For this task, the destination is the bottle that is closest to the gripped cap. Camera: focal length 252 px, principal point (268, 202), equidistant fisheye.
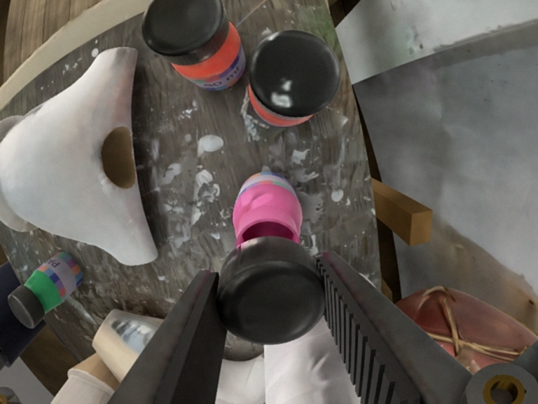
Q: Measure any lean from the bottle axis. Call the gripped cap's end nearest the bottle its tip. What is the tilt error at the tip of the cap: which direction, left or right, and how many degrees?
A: Left, 3°
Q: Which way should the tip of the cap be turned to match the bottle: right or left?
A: Right
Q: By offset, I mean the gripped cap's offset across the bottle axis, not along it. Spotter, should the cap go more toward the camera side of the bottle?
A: Yes
